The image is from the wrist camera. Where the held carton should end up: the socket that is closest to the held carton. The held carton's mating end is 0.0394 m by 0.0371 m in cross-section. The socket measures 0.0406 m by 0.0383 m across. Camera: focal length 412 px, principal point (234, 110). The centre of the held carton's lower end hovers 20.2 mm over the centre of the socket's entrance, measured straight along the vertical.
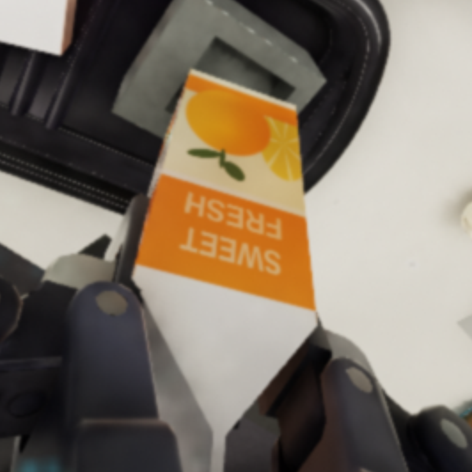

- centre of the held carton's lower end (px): (226, 124)
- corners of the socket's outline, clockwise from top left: (215, 35), (296, 88), (242, 153), (163, 109)
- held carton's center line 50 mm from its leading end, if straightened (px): (238, 221)
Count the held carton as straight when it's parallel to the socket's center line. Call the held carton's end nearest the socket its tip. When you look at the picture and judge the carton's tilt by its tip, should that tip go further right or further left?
The tip should go further left.
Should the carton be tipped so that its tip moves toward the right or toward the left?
Its tip should move toward the left.
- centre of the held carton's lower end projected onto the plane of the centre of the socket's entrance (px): (223, 100)
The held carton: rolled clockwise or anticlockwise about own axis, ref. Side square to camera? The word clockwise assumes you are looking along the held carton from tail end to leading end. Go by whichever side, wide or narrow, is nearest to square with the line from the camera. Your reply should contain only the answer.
clockwise
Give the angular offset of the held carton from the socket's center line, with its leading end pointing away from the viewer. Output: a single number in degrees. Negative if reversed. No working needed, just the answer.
-8
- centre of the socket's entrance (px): (230, 99)
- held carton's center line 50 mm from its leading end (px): (211, 241)
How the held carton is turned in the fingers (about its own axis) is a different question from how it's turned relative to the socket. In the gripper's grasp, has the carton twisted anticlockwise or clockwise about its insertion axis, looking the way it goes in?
Anticlockwise
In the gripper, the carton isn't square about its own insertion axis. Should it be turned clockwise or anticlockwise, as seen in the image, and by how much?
clockwise, 7°
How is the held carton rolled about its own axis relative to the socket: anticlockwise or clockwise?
anticlockwise
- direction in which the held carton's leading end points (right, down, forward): [0.07, -0.61, 0.79]
